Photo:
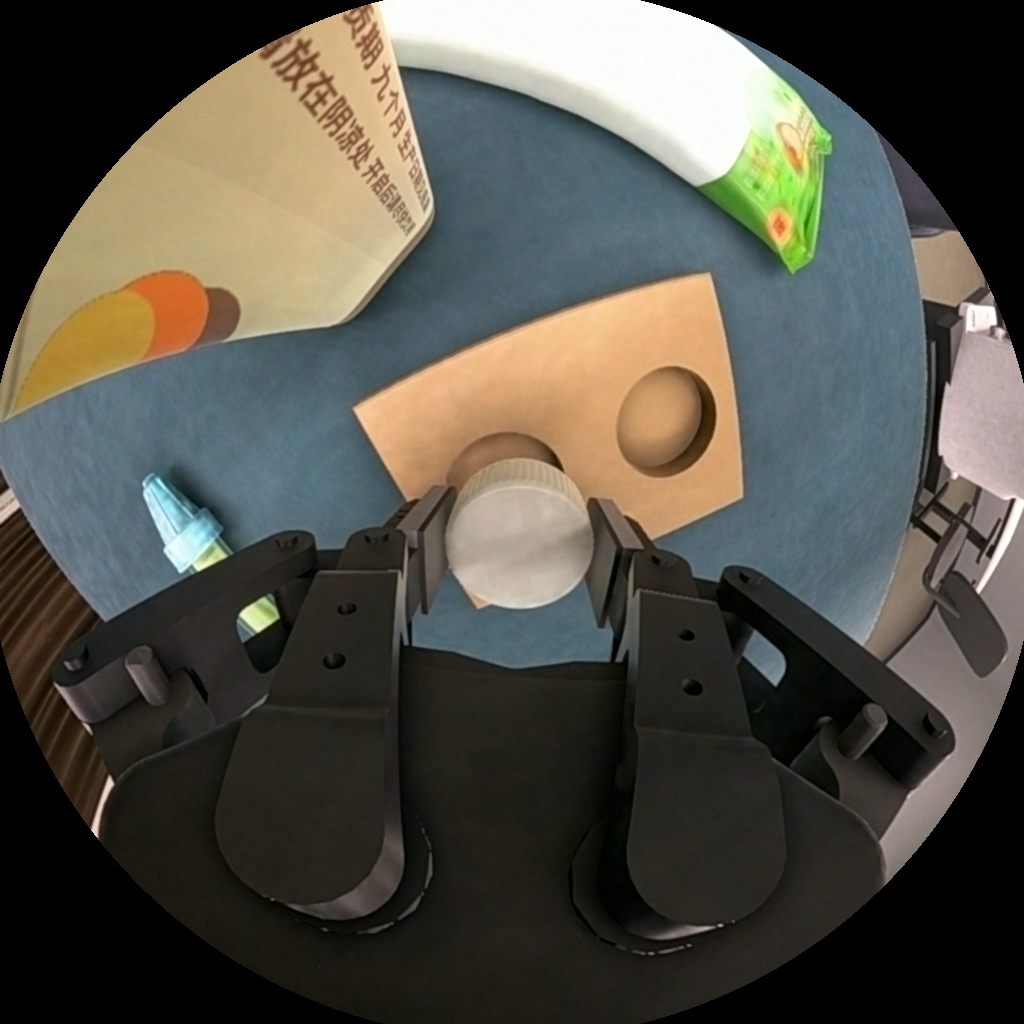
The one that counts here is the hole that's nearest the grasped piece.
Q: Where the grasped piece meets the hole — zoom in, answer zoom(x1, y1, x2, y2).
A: zoom(400, 400, 630, 630)
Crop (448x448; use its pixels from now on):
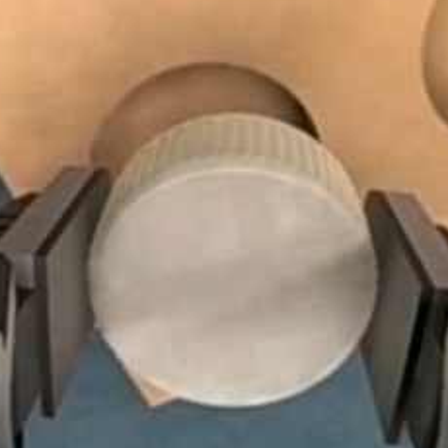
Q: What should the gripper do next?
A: Tilt the grasped piece's rear end 7.1 deg right and 7.1 deg farther from the camera, pivoting on its leading end. Shift the grasped piece 2.2 mm left and 1.5 mm closer to the camera. Then guide it straight in.
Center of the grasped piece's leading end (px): (233,237)
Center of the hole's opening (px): (206,176)
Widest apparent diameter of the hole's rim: 237 px
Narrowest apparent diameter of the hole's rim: 211 px
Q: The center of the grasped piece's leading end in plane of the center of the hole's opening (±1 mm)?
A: No
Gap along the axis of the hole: 19.9 mm
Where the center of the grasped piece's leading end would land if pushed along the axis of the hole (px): (219,180)
